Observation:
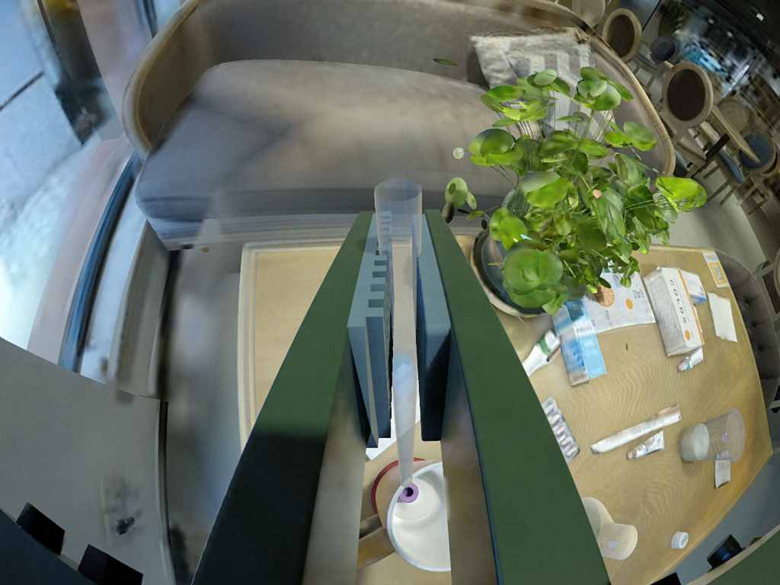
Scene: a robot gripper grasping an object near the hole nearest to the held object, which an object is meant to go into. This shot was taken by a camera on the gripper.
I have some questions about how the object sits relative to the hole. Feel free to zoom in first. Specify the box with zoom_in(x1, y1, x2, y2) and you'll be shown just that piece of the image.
zoom_in(350, 440, 450, 540)
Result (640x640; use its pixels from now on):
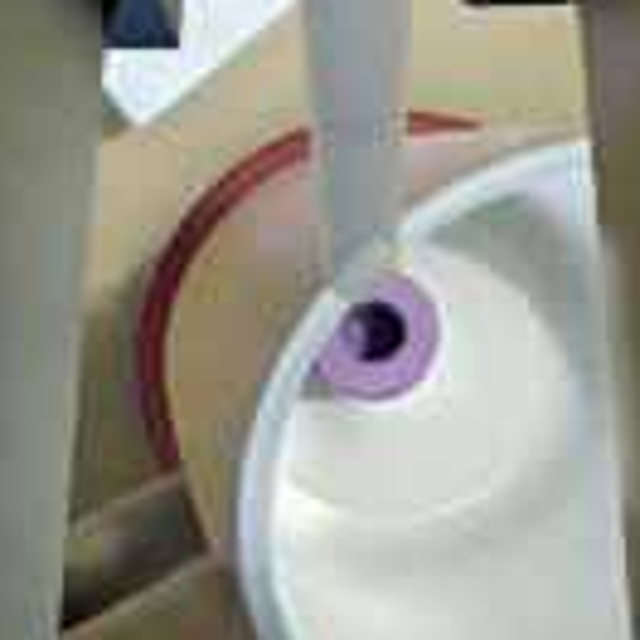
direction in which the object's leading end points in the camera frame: [0.05, 0.69, 0.72]
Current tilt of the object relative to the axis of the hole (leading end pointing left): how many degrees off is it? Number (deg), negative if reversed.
+1
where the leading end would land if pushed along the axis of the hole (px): [373, 329]
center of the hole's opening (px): [372, 331]
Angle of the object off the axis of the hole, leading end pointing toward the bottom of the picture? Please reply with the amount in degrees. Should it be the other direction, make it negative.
+7
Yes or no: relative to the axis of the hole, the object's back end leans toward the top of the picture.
yes
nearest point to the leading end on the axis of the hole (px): [359, 270]
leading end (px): [361, 268]
